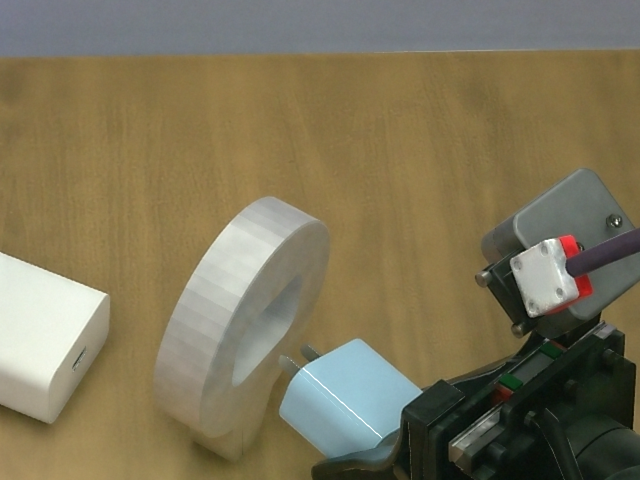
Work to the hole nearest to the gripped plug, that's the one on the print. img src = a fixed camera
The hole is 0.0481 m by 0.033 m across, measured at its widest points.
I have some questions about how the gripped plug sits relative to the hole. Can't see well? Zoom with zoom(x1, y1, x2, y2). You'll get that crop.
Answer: zoom(160, 130, 510, 480)
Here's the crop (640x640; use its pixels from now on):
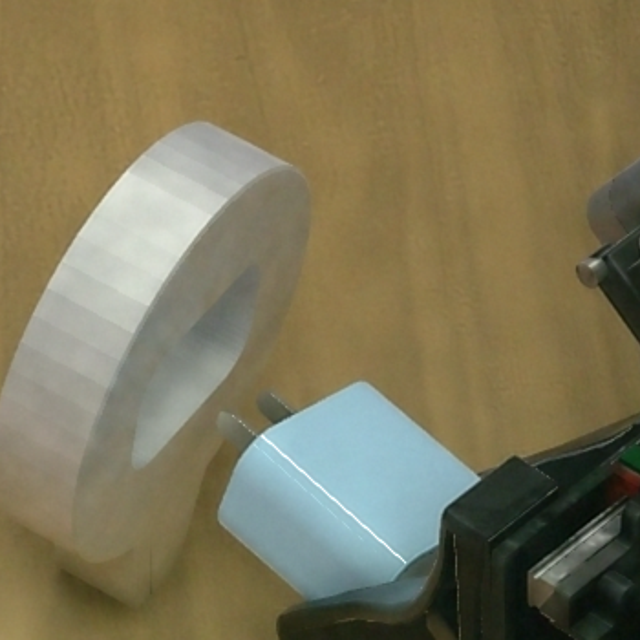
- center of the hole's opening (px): [196, 366]
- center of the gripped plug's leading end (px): [239, 405]
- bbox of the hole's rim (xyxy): [131, 264, 260, 469]
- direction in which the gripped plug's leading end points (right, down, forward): [-0.71, -0.59, 0.40]
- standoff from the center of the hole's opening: 10.2 mm
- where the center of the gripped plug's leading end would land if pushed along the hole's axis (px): [198, 383]
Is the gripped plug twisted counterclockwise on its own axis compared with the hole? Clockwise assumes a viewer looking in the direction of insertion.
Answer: no
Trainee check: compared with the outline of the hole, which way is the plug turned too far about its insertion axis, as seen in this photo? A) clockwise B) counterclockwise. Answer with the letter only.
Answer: A
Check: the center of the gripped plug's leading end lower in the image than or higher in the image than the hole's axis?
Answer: lower
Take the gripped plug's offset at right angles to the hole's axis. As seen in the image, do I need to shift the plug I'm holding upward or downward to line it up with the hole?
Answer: upward
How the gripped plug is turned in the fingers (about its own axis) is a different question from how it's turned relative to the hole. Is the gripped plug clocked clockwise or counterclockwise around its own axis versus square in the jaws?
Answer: clockwise
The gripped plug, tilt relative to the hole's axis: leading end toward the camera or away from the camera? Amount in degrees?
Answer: 6° away
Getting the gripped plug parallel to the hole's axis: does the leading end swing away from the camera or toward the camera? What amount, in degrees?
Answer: 6° toward
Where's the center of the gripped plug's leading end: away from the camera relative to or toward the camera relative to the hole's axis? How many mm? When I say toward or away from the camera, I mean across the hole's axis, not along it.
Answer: 7.2 mm away
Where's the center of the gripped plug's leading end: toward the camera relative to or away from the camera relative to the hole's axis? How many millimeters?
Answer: 7.2 mm away
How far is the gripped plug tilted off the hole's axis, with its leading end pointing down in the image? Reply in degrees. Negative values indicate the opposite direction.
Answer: -12
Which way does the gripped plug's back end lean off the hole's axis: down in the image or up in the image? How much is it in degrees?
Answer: 12° down
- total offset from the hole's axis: 7.7 mm
